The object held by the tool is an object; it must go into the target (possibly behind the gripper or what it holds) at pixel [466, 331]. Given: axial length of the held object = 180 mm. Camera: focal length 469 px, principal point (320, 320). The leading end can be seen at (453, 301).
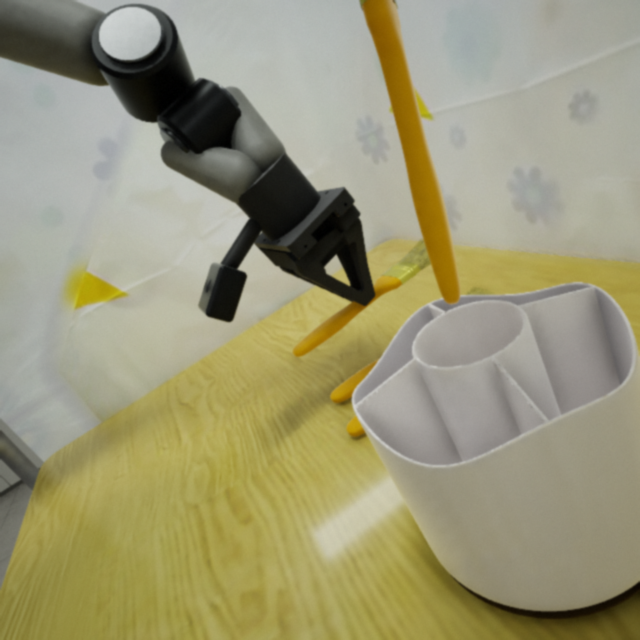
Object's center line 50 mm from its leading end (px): (425, 189)
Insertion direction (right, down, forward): [0.44, 0.81, 0.38]
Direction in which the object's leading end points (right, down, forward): [0.32, 0.89, 0.32]
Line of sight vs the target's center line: 59°
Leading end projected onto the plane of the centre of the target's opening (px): (466, 331)
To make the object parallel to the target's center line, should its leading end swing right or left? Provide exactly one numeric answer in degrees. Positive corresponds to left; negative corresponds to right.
-7
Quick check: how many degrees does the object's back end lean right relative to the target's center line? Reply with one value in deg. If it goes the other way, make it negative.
+7
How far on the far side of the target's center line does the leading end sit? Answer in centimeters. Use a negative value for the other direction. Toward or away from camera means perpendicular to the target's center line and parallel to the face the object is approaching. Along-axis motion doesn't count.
+0.03
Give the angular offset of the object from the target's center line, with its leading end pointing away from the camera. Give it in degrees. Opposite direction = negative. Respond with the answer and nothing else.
-6
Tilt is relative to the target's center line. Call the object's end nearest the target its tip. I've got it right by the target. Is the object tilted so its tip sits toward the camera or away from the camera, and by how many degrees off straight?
Tip toward the camera, 6°
